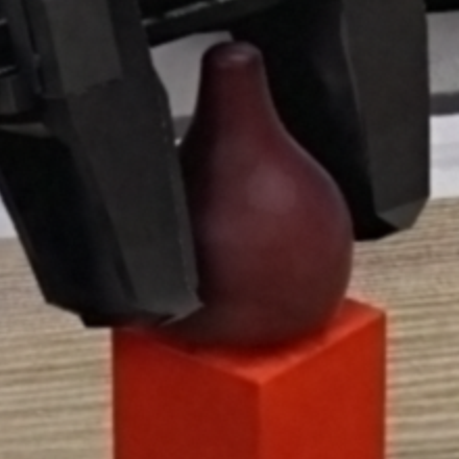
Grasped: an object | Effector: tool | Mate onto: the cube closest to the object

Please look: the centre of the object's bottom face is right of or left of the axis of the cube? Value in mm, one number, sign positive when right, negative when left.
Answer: -1
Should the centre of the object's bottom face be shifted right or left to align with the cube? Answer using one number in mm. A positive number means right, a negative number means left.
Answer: 1
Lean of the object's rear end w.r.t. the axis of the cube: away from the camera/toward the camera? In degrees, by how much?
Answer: Away, 4°
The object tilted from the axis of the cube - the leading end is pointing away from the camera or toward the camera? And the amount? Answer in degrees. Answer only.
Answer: Toward, 4°
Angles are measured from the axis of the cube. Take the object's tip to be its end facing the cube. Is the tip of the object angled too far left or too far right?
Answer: Too far right
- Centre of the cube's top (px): (246, 316)
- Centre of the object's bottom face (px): (242, 307)
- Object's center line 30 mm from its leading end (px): (233, 110)
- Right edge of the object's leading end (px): (344, 303)
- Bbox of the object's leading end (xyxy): [141, 269, 344, 347]
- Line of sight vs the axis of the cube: 64°
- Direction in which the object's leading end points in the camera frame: [0.05, 0.92, 0.38]
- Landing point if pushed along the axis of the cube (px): (242, 317)
